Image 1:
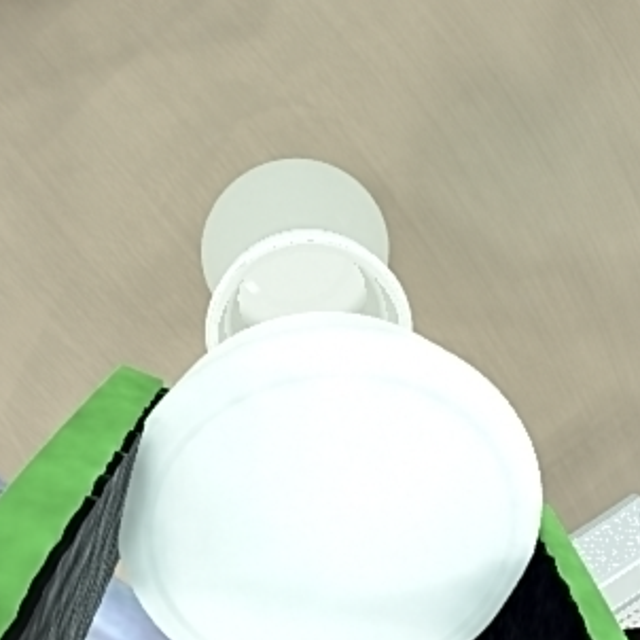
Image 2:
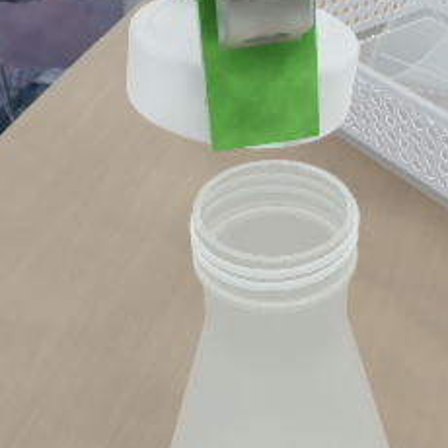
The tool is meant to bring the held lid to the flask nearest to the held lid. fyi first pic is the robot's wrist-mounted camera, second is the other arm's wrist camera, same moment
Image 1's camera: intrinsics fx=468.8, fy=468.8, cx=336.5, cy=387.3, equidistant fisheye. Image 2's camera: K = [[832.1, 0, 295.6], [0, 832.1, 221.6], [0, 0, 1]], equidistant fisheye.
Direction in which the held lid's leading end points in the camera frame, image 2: [-0.13, 0.82, 0.55]
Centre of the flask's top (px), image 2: [274, 206]
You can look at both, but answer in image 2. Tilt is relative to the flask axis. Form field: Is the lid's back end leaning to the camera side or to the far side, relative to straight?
The back end leans 5° to the far side.
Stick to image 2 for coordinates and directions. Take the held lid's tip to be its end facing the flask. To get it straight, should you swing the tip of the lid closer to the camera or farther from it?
farther
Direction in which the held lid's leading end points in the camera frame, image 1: [-0.10, -0.25, 0.96]
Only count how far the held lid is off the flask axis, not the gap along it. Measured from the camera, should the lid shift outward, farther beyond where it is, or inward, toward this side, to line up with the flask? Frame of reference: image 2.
Outward
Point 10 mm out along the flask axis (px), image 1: [311, 358]
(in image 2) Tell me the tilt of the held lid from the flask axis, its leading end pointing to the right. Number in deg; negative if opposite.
-8
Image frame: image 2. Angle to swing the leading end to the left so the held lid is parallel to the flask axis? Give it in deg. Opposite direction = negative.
-8
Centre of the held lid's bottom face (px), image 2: [238, 95]
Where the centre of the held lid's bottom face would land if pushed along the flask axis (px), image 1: [310, 386]
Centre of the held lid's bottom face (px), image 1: [325, 490]
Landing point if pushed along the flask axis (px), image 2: [243, 220]
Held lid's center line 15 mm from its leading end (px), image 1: [334, 544]
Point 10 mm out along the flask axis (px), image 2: [274, 177]
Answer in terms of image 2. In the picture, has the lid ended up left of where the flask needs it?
Yes
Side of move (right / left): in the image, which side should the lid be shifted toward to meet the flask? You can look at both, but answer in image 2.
Right
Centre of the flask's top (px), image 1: [309, 342]
